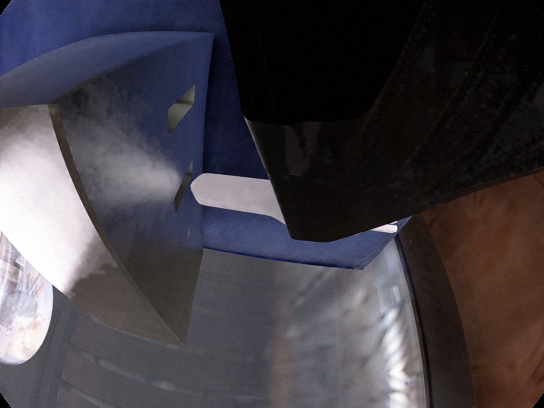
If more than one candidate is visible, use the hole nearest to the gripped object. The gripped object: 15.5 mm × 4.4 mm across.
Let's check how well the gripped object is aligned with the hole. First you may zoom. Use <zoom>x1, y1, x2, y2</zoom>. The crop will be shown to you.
<zoom>140, 110, 290, 260</zoom>
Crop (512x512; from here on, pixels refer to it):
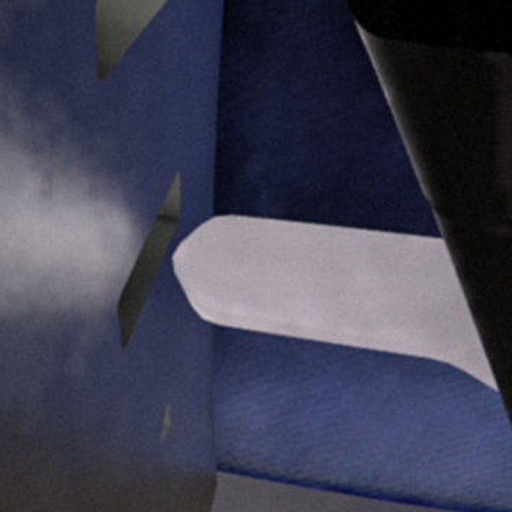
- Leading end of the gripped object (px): [176, 263]
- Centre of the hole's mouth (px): [151, 255]
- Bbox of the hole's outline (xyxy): [116, 169, 180, 354]
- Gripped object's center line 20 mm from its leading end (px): [424, 296]
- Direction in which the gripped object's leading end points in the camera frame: [-0.98, -0.13, -0.13]
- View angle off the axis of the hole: 76 degrees
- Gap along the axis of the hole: 2.2 mm
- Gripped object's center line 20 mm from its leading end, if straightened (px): [422, 305]
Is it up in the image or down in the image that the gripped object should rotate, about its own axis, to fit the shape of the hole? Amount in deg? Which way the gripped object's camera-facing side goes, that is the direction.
Up, 27 degrees
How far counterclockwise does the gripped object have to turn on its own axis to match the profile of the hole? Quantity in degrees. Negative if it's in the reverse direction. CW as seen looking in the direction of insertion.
-27
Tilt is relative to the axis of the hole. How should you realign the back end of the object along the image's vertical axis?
Tilt it down
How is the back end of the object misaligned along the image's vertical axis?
Tilted up
